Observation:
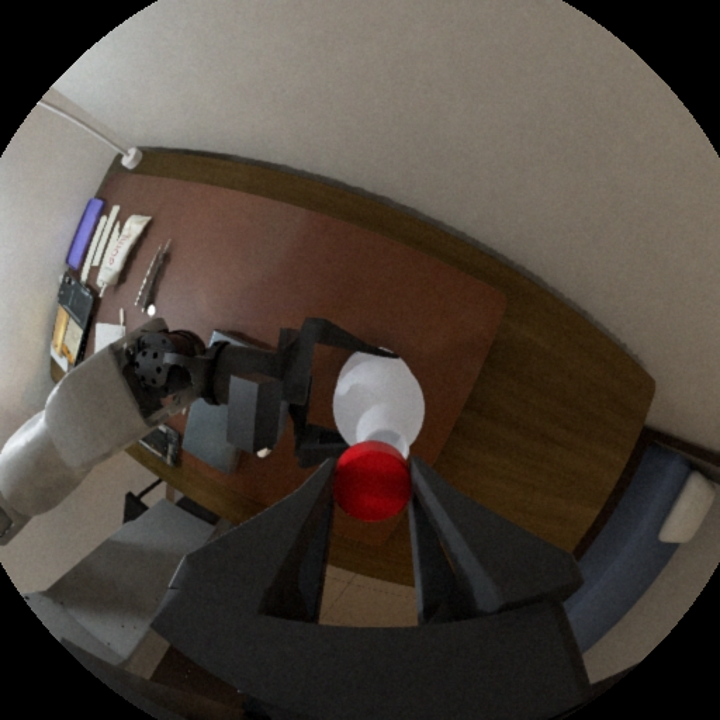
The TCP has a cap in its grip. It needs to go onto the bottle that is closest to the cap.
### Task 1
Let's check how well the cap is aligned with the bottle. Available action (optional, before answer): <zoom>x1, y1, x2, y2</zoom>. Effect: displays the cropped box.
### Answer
<zoom>300, 370, 450, 520</zoom>
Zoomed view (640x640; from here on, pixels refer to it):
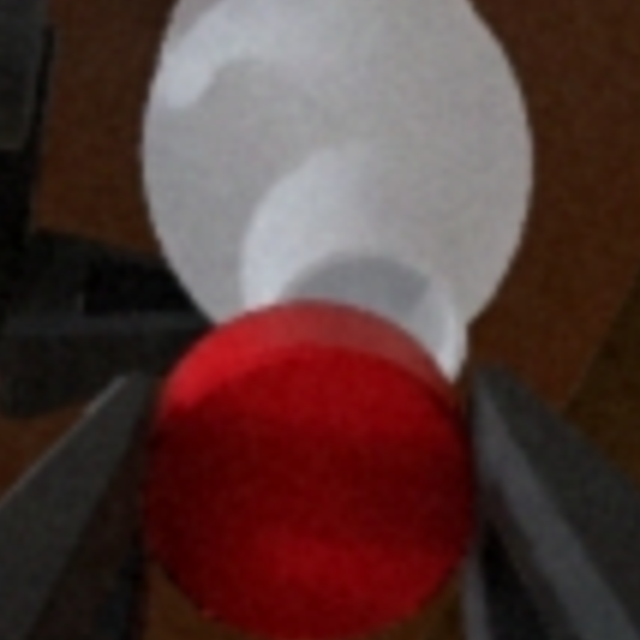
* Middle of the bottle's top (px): [366, 341]
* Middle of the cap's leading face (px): [308, 445]
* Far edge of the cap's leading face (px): [322, 578]
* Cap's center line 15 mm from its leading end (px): [311, 505]
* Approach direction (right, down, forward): [0.02, -0.08, 1.00]
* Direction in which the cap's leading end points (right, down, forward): [0.02, 0.03, 1.00]
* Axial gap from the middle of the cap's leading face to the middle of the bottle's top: 26.5 mm
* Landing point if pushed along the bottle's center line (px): [304, 344]
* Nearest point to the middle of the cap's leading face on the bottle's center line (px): [382, 442]
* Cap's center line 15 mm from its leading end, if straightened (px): [310, 521]
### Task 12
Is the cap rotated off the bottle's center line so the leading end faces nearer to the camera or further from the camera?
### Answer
Further
